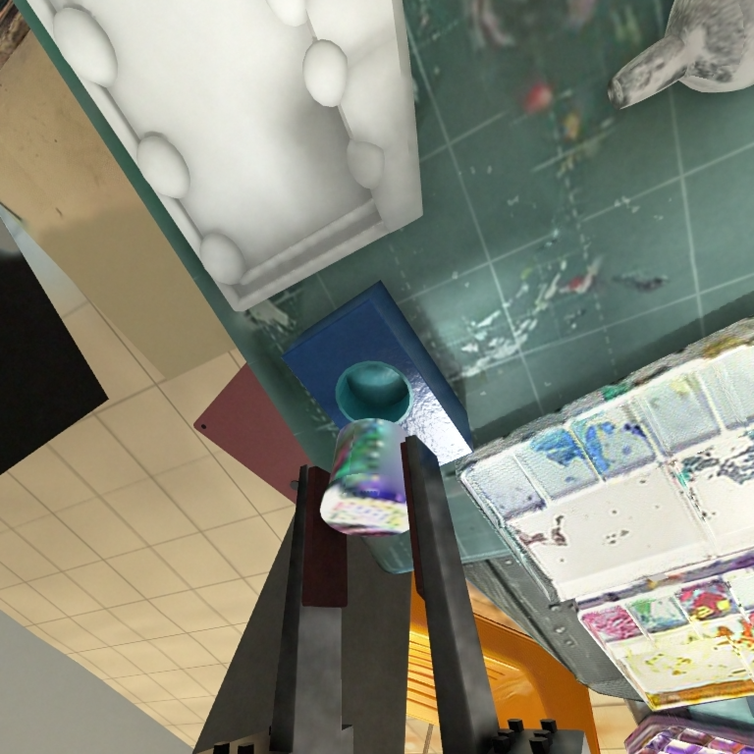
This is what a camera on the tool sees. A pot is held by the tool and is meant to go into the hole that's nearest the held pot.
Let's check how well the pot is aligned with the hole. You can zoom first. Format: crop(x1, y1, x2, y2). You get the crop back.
crop(240, 330, 500, 590)
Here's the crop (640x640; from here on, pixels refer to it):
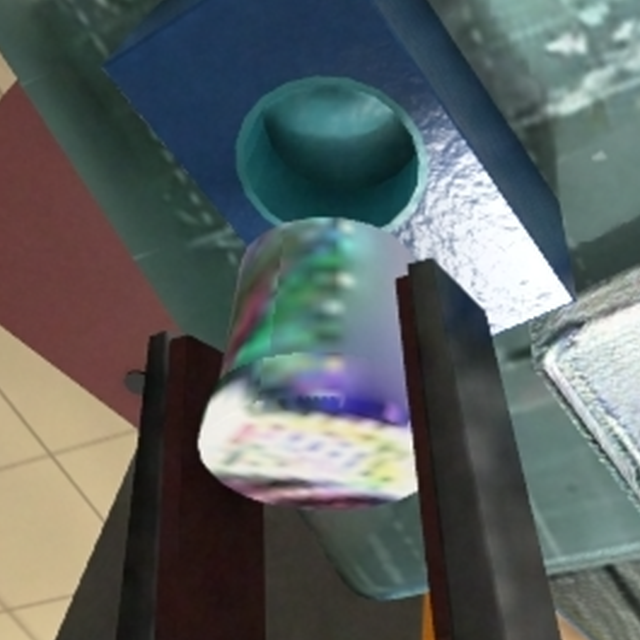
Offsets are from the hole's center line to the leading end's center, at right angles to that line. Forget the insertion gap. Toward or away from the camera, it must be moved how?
Toward the camera
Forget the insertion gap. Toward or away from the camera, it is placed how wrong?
Too far away from the camera
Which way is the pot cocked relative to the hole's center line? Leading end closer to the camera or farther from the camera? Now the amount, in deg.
16 degrees closer
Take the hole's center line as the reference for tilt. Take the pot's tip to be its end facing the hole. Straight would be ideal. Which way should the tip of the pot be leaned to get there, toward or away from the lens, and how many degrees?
Away from the lens, 16°
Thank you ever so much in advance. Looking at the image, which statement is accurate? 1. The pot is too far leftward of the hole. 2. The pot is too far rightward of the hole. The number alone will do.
2
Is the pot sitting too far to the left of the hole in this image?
No
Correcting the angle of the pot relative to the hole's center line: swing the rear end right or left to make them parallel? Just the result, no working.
Left
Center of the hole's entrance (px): x=330, y=165
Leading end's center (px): x=328, y=273
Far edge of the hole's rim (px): x=313, y=236
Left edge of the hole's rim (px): x=244, y=143
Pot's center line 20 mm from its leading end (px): x=323, y=388
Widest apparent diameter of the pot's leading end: 175 px
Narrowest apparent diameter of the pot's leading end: 104 px
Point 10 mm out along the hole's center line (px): x=322, y=194
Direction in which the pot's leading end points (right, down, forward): [0.03, -0.70, 0.72]
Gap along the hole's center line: 22.2 mm
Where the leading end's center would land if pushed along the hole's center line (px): x=345, y=199
